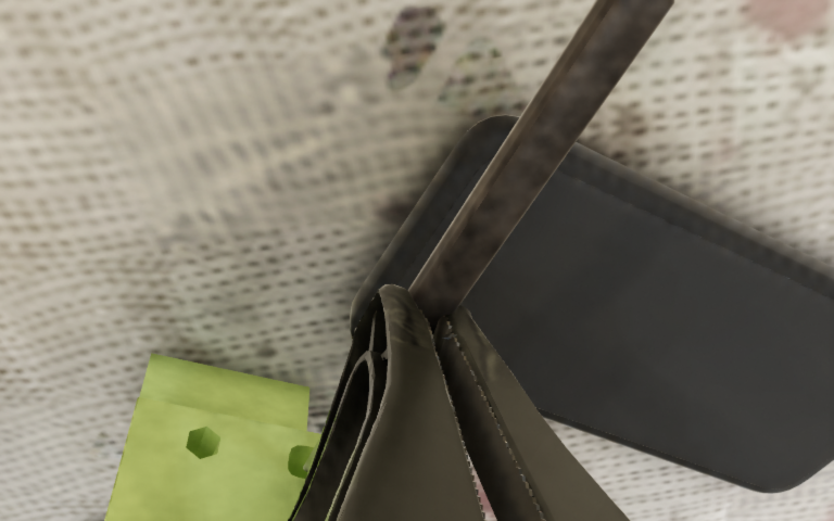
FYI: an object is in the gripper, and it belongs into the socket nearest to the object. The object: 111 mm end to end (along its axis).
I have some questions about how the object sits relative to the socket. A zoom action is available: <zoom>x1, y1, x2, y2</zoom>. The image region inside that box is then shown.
<zoom>250, 411, 360, 521</zoom>
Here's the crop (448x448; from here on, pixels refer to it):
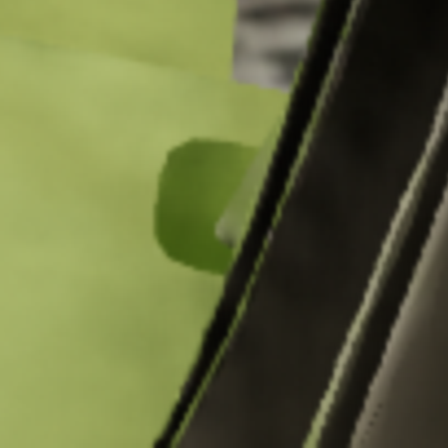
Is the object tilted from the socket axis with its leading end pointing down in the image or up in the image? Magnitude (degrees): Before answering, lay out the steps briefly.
Leading end at [268, 242]
10 mm back along its center line: [345, 127]
If it were straight, that would be at [325, 154]
The difference has a component of 32.5 px up in the image
At about 19.92 px/mm, that's 32.5 / 19.92 = 1.6 mm
Its tail end leans asin(1.6 / 10) = 9° that way, so its leading end points down in the image
So: 9 degrees down
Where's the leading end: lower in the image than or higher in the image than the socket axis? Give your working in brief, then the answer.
Leading end at [268, 242], socket at [240, 210]
Gap along the axis ≈ 3.2 mm
Pushed straight in, it lands at [250, 268]
Its miss has a component of 55.8 px down in the image
Scale that way ≈ 19.17 px/mm
Offset = 55.8 / 19.17 = 2.9 mm
So: lower
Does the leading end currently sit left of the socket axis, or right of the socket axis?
right
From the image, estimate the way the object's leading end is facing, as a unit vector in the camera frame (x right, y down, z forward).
[-0.43, 0.68, 0.60]
